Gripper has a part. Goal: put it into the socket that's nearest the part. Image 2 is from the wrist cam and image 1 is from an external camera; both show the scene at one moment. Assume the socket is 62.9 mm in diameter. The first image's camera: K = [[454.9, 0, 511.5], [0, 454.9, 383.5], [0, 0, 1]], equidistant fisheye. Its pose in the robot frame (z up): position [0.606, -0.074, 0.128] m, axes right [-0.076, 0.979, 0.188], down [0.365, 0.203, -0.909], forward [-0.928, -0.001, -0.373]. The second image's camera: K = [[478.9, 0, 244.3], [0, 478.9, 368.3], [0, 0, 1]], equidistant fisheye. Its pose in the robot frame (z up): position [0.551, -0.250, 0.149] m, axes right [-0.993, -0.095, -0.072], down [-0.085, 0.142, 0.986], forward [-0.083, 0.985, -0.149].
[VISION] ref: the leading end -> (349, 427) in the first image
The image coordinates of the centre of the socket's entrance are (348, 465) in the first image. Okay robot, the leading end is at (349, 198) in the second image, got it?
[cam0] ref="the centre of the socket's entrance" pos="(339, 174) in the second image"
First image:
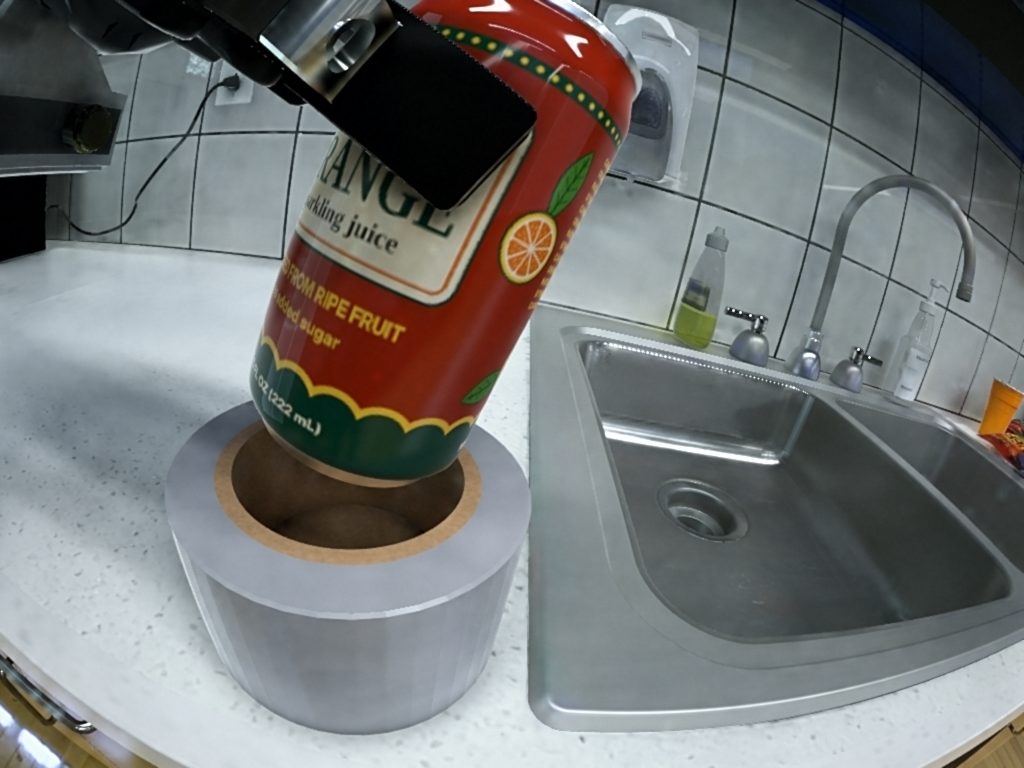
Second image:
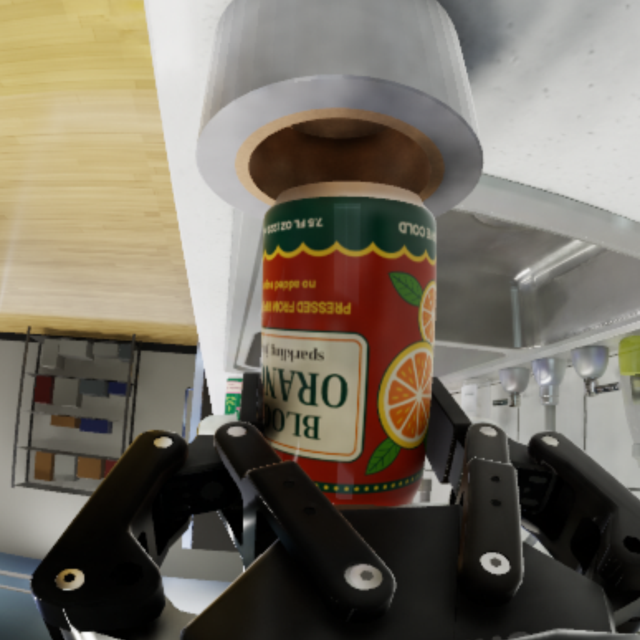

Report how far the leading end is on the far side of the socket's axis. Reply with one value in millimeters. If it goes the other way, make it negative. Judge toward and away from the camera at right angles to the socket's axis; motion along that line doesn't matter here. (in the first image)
3.2
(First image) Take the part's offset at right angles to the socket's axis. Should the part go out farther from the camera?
No
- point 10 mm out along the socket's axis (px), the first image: (348, 433)
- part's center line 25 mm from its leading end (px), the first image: (382, 342)
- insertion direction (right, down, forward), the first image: [-0.19, 0.91, 0.37]
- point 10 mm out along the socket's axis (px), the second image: (340, 198)
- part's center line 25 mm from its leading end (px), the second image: (349, 272)
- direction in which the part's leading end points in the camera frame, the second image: [0.02, -0.99, -0.12]
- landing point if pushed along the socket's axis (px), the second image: (349, 174)
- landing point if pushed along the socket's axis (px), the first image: (348, 458)
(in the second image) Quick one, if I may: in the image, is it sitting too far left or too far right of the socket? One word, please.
right
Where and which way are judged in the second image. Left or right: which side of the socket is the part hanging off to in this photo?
right
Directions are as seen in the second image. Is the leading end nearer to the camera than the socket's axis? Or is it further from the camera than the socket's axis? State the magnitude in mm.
nearer, 0.2 mm
